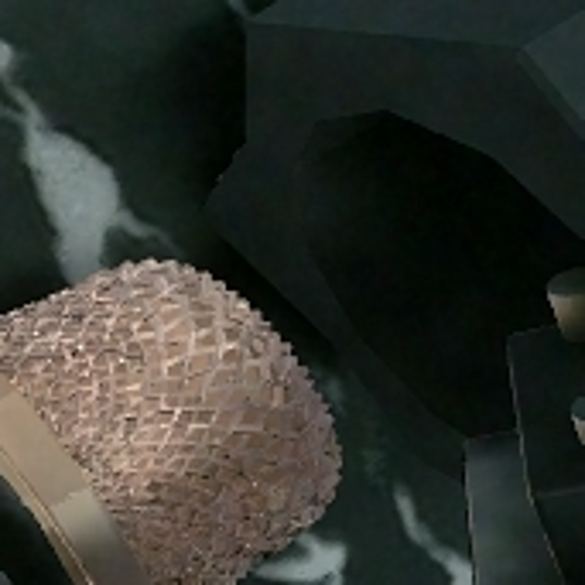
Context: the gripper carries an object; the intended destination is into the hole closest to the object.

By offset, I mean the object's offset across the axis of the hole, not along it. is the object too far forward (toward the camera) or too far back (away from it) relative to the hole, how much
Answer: too far back, 9.2 mm

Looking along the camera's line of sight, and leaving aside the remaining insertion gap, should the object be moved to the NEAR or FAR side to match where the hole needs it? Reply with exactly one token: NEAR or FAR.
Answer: NEAR

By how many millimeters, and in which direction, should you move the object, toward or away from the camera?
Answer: 9.2 mm toward the camera

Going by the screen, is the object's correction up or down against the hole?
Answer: The correction is down on the screen.
